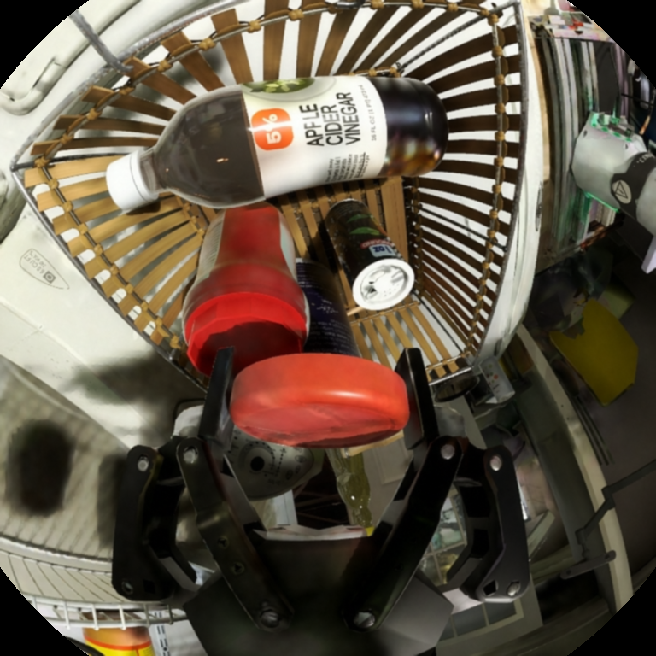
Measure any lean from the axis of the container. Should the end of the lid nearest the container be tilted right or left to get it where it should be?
left
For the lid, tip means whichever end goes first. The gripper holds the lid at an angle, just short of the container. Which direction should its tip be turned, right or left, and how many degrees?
Left, 11 degrees
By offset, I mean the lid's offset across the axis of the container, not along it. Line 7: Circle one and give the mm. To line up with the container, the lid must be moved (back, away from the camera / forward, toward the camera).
Back, away from the camera, 15.9 mm
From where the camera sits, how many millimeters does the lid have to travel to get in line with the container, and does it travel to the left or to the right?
29.5 mm, to the left
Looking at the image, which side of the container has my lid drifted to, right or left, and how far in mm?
Right, 29.5 mm
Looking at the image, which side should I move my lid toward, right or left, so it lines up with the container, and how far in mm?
Left, 29.5 mm
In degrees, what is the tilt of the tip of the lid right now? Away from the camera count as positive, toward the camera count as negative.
-5°
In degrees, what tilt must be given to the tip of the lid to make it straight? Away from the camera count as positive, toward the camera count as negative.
+5°
